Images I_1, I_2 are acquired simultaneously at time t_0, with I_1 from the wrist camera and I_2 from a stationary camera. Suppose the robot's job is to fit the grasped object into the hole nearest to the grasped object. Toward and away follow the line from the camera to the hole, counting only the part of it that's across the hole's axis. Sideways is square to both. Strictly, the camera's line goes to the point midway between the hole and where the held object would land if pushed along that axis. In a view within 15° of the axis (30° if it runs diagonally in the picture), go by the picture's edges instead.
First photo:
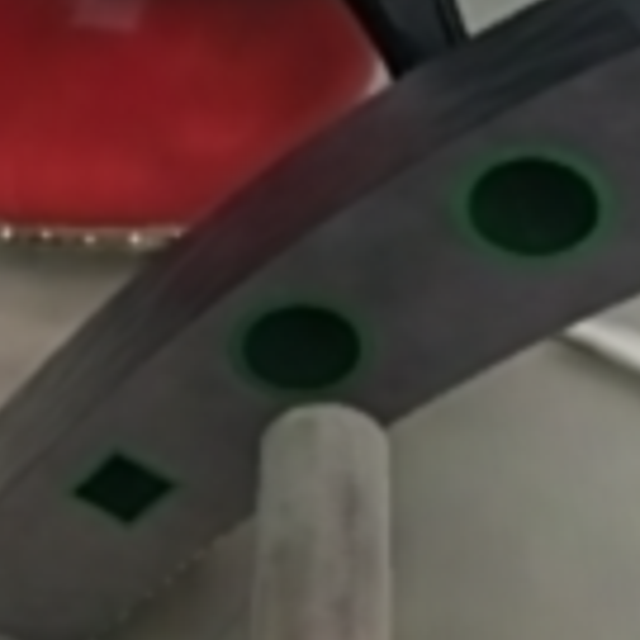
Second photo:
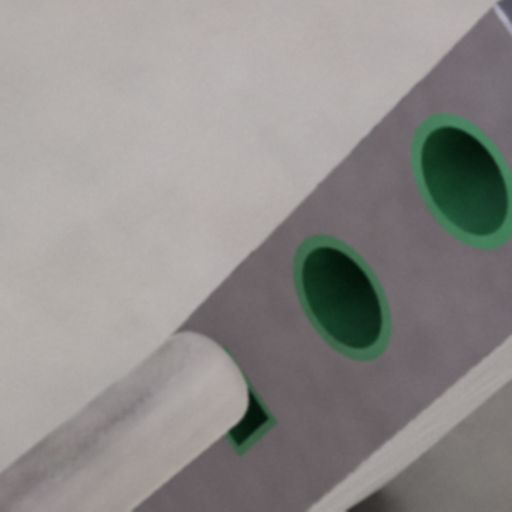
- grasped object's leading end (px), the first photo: [324, 433]
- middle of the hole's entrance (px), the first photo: [301, 349]
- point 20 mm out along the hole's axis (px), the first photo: [299, 423]
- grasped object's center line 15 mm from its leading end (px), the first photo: [322, 520]
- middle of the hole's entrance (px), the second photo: [341, 298]
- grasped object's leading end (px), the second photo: [217, 368]
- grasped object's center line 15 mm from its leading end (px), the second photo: [137, 433]
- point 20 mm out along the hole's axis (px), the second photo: [236, 359]
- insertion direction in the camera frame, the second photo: [0.69, -0.38, 0.62]
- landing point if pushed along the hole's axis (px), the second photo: [355, 288]
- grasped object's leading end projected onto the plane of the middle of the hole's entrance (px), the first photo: [325, 334]

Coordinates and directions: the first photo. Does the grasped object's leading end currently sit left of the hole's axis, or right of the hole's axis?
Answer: right

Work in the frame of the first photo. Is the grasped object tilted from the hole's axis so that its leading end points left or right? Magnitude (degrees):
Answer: 0°

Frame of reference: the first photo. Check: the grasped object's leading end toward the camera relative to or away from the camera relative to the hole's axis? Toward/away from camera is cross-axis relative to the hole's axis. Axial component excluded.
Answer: toward

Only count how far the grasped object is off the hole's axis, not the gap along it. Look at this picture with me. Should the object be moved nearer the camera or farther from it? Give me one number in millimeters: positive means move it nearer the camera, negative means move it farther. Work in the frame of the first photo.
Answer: -2.6 mm

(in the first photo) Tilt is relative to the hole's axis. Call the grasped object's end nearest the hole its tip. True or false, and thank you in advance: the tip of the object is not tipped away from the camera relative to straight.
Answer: True
